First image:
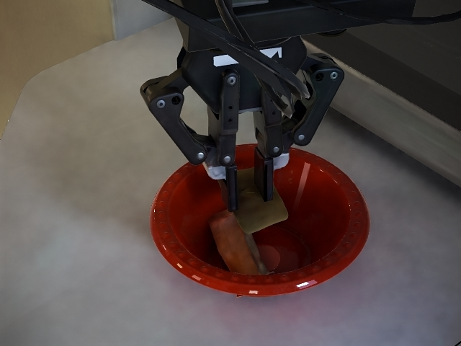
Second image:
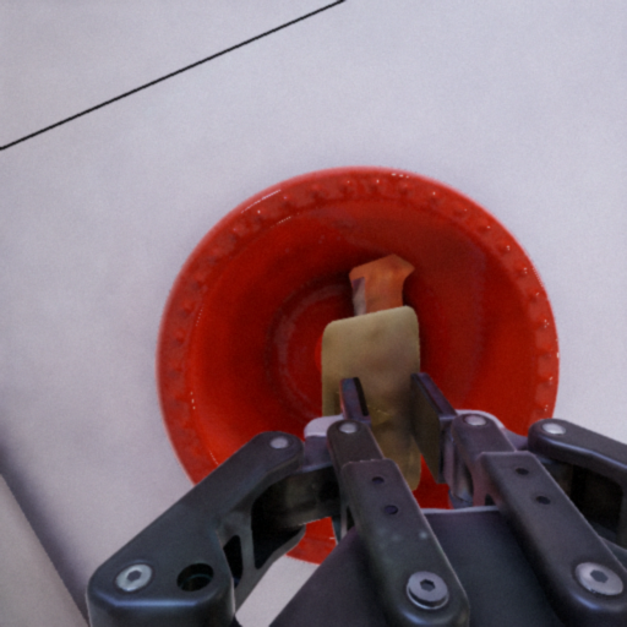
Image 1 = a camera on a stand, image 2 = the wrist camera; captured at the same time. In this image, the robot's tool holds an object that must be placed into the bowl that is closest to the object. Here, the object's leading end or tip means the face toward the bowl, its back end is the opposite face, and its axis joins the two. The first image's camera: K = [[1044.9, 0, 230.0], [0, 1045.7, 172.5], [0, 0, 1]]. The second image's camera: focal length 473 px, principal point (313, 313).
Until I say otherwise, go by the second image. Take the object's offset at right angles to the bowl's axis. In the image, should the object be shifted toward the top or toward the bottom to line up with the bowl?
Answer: Toward the top

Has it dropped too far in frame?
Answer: Yes

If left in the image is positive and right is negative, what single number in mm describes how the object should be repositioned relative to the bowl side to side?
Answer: +2.0 mm
